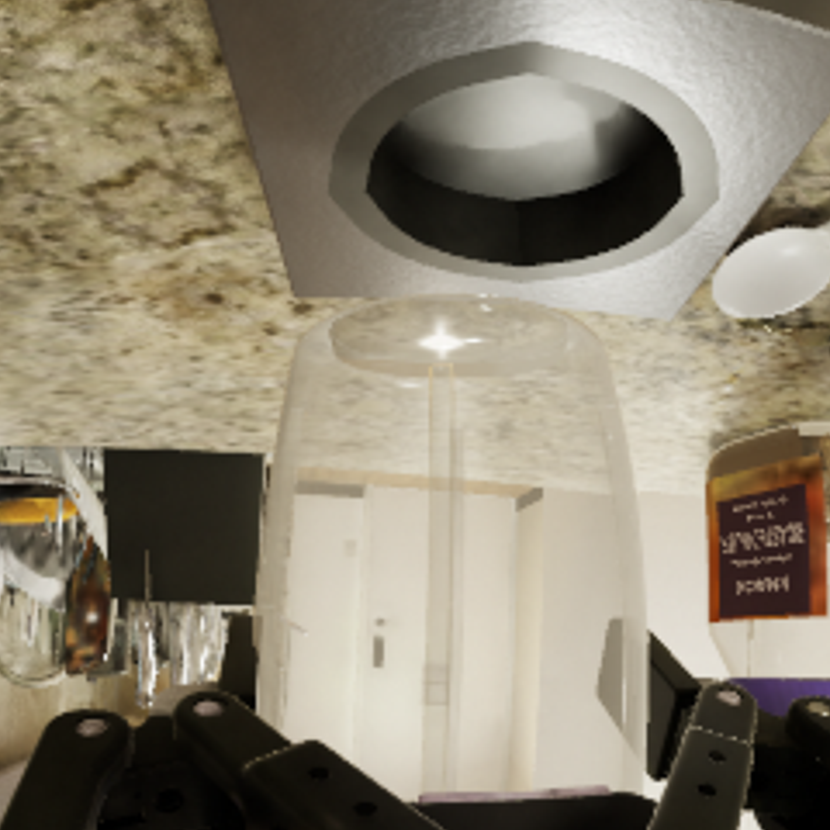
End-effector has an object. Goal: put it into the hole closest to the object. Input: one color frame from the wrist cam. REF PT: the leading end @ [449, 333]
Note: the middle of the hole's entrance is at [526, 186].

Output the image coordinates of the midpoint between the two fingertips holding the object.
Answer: [434, 633]
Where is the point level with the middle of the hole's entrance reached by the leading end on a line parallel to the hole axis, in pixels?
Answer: [445, 184]
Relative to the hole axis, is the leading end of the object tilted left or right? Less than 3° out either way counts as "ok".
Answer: ok
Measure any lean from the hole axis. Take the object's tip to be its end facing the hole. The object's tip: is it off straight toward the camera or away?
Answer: Toward, by 9.6°.
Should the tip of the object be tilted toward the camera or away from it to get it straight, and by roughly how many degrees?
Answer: Away from the camera, 9.6°
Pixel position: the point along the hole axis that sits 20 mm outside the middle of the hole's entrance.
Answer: [532, 254]
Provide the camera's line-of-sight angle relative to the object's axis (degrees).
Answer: 73.7
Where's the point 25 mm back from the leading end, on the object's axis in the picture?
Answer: [451, 445]
